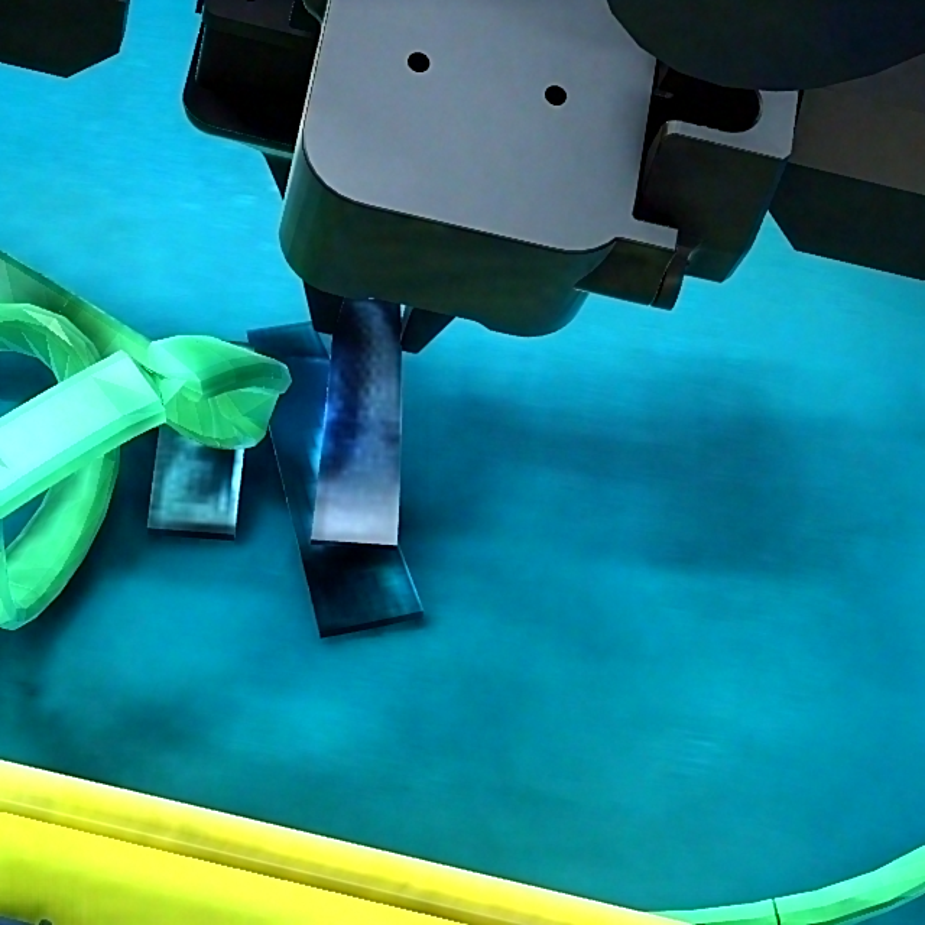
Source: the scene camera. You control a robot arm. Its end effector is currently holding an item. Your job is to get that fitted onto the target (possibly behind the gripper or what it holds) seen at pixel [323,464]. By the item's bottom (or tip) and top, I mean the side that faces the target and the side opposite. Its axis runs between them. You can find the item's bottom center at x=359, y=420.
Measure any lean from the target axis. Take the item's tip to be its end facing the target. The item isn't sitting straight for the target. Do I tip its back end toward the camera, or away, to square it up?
Away

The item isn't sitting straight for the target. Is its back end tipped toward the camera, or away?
Toward

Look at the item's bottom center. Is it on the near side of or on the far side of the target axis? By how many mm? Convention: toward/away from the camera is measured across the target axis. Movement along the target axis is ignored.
1.7 mm to the far side

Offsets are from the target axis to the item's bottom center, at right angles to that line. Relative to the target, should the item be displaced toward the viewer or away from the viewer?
Toward the viewer

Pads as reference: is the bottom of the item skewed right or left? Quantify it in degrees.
5.8° right

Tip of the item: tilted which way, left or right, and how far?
4.8° to the left

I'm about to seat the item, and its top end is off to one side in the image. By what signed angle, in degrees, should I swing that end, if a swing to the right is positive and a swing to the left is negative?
-4.8°

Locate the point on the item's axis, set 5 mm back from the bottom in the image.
x=361, y=404

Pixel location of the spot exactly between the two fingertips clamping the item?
x=372, y=325

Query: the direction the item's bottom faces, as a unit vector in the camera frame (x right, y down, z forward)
[-0.12, 0.60, 0.79]

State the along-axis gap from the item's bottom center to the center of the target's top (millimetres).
9.6

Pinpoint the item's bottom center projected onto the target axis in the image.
x=322, y=426

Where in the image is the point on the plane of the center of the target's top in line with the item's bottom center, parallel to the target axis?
x=359, y=458
